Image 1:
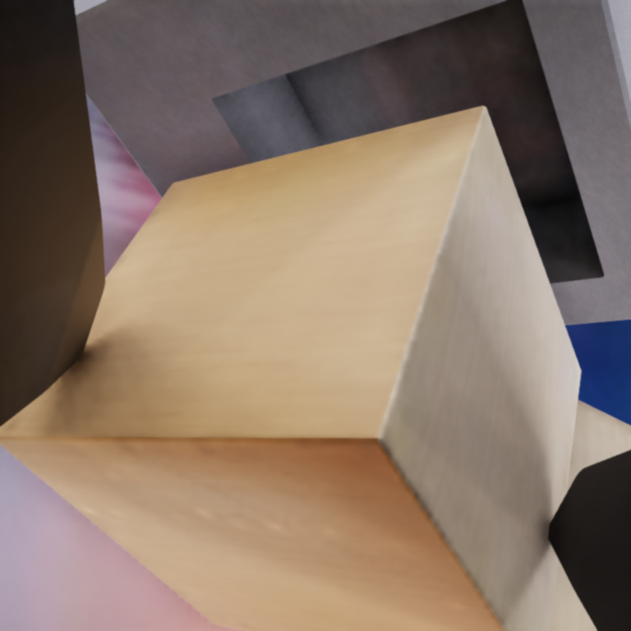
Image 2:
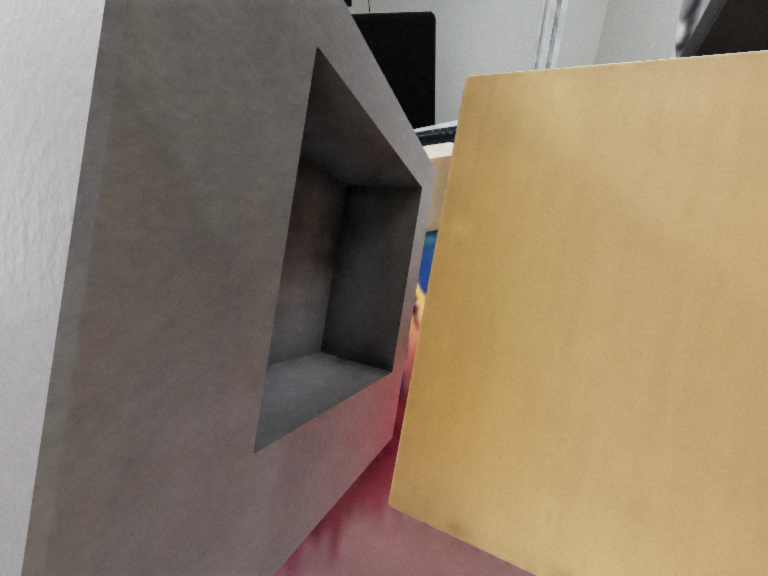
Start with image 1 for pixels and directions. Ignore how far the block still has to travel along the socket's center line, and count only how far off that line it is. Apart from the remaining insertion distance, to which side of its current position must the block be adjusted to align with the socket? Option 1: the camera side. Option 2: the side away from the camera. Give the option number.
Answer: 1
